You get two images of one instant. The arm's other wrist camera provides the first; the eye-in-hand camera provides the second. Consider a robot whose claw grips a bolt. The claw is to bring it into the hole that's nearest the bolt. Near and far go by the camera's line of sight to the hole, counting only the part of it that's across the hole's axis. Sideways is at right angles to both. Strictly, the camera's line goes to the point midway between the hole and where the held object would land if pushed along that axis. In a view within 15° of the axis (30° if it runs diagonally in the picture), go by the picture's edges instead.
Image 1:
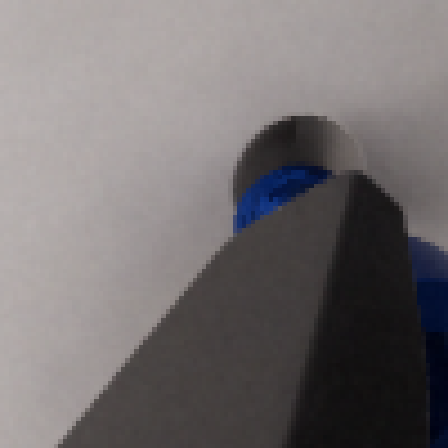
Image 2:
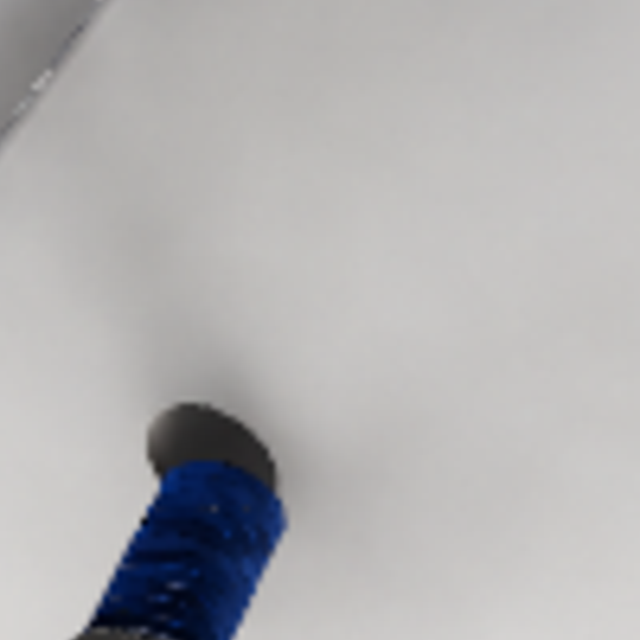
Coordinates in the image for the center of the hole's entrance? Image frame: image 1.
[300, 183]
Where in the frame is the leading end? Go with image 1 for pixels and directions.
[293, 219]
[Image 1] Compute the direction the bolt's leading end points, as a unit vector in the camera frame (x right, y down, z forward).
[-0.25, -0.24, 0.94]
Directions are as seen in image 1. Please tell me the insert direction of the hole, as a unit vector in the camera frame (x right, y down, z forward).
[-0.33, -0.17, 0.93]
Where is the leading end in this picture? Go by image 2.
[224, 504]
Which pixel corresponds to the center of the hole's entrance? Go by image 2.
[210, 464]
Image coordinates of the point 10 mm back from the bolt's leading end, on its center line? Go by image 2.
[167, 619]
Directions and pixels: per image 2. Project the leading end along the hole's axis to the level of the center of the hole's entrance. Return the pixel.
[238, 483]
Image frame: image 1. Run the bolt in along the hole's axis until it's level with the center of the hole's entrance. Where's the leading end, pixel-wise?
[282, 211]
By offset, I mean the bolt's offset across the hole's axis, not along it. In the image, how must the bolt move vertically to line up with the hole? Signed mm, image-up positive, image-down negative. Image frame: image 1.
+1.8 mm
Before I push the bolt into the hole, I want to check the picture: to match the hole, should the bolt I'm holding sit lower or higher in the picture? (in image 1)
higher
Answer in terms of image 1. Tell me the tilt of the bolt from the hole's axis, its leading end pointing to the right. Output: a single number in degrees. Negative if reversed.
5
